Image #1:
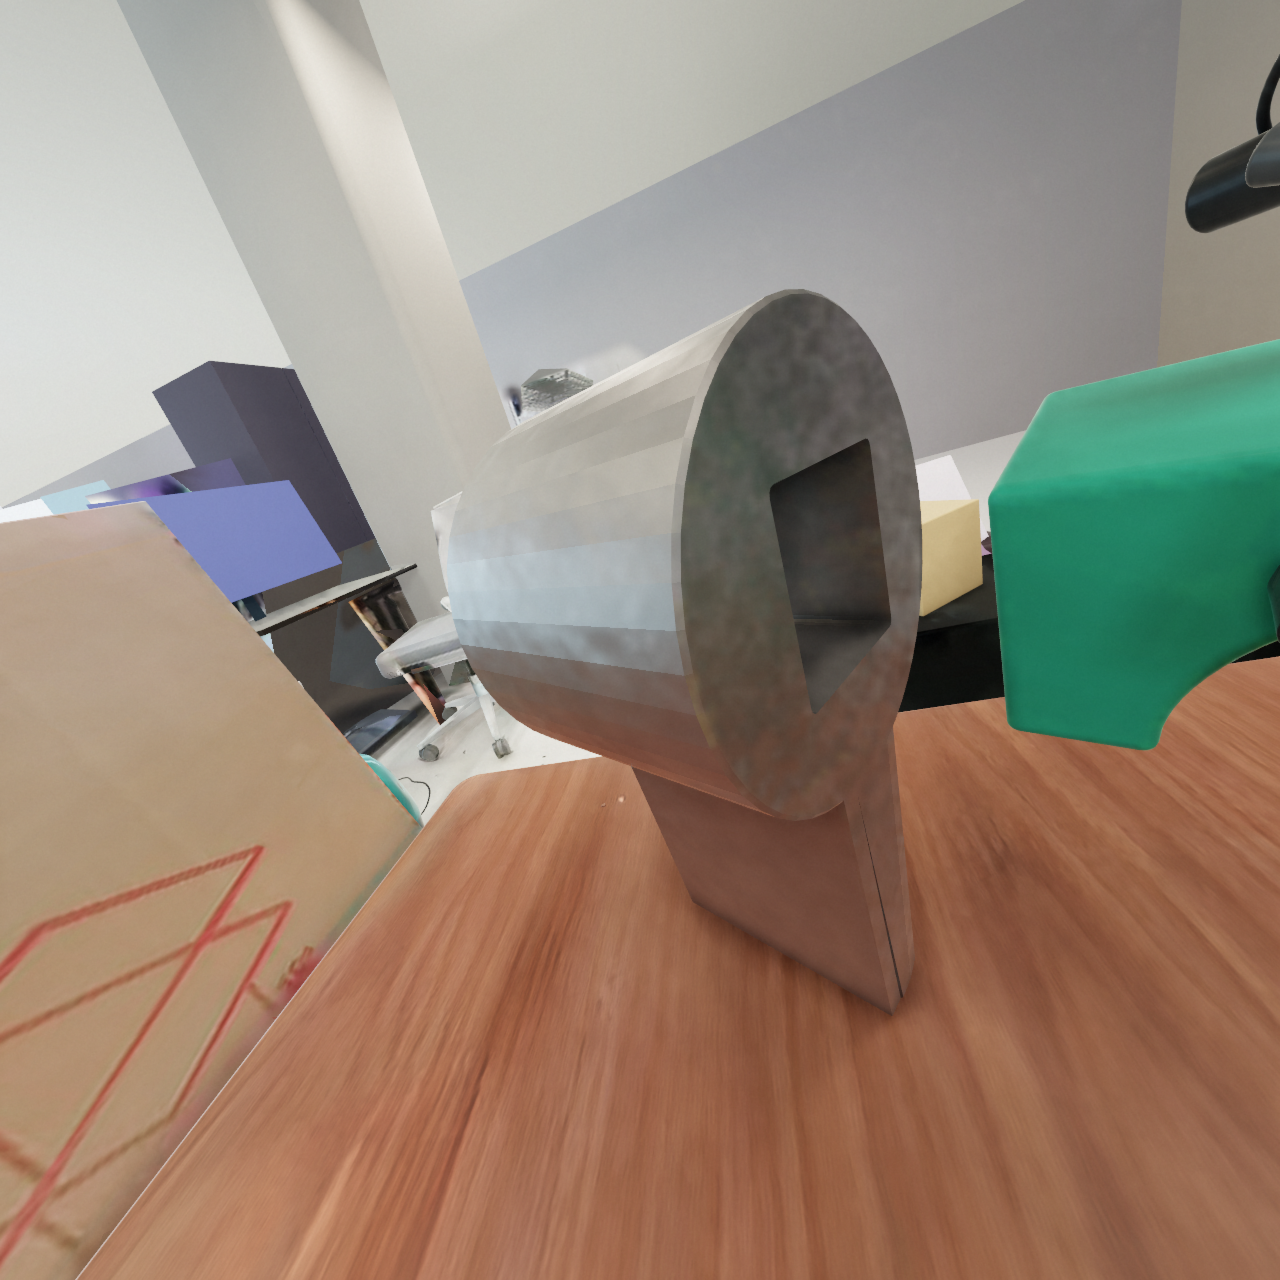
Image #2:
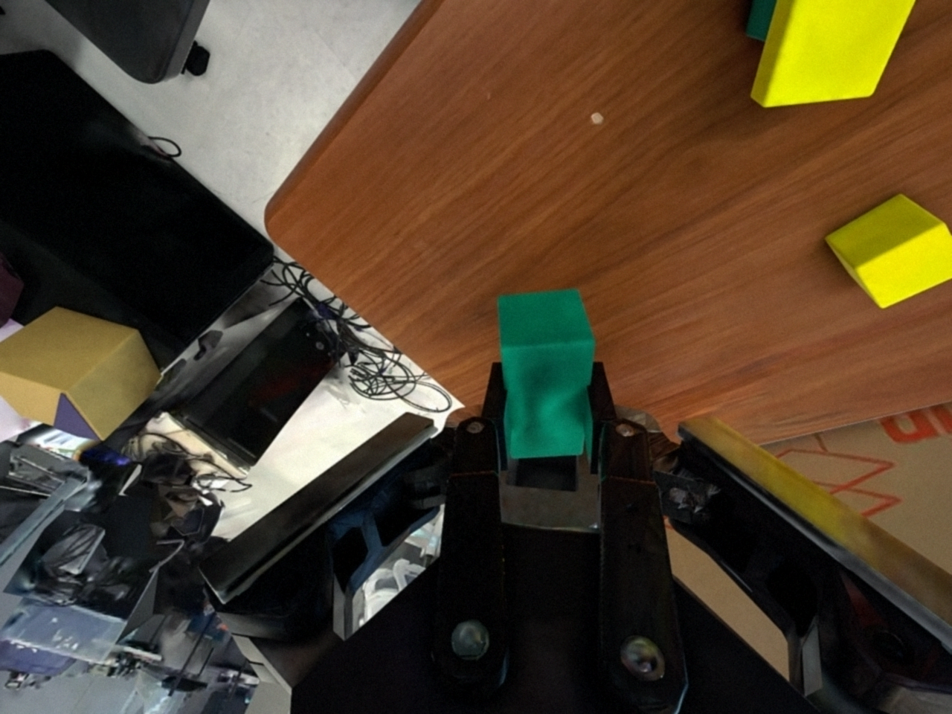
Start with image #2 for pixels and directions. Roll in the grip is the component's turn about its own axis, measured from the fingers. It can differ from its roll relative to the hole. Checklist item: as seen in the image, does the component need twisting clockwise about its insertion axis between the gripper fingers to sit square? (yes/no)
Yes
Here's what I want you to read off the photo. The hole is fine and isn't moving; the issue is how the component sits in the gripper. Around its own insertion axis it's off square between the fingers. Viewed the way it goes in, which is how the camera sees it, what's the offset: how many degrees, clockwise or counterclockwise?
6 degrees counterclockwise
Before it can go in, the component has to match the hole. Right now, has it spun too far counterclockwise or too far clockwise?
counterclockwise
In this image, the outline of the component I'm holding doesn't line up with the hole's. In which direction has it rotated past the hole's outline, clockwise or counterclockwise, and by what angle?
Counterclockwise, 10°.
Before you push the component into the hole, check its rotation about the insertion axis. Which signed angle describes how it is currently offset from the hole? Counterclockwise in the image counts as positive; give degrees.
+10°
